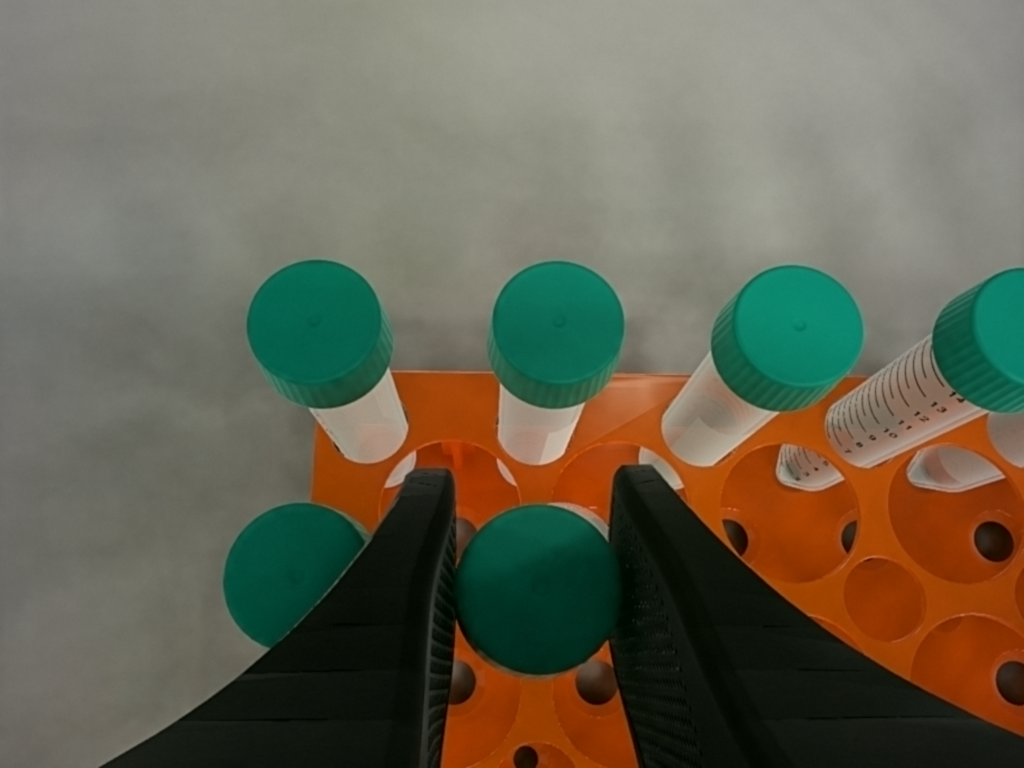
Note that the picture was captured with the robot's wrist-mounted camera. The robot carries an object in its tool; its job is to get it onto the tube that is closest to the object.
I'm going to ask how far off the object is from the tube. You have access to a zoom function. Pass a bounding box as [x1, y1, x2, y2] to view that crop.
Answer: [360, 388, 740, 768]
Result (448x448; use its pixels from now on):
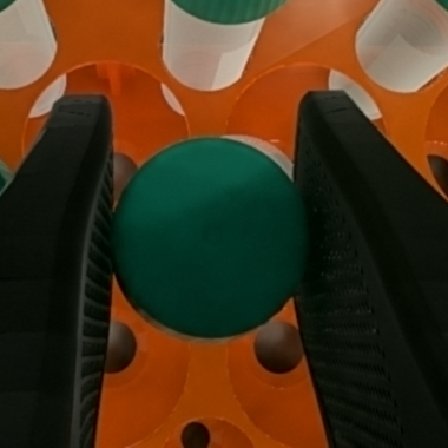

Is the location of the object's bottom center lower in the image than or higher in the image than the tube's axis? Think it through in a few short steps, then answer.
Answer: Bottom at (206, 241), tube at (237, 205)
Gap along the axis ≈ 5.3 mm
Pushed straight on, it lands at (203, 244)
Its miss has a component of 39.2 px toward the bottom of the picture
Scale that way ≈ 8.82 px/mm
Offset = 39.2 / 8.82 = 4.4 mm
Answer: lower

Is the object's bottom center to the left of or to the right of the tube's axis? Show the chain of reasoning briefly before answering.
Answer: Bottom at (206, 241), tube at (237, 205)
Gap along the axis ≈ 5.3 mm
Pushed straight on, it lands at (203, 244)
Its miss has a component of 34.0 px left
Scale that way ≈ 8.62 px/mm
Offset = 34.0 / 8.62 = 3.9 mm
Answer: left
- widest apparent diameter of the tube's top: 144 px
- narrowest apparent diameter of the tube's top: 139 px
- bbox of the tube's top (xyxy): [166, 135, 306, 278]
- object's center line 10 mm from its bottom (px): (211, 235)
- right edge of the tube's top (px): (308, 205)
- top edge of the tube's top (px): (236, 134)
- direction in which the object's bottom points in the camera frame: [-0.02, 0.29, 0.96]
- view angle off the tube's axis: 7°
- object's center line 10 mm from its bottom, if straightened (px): (211, 234)
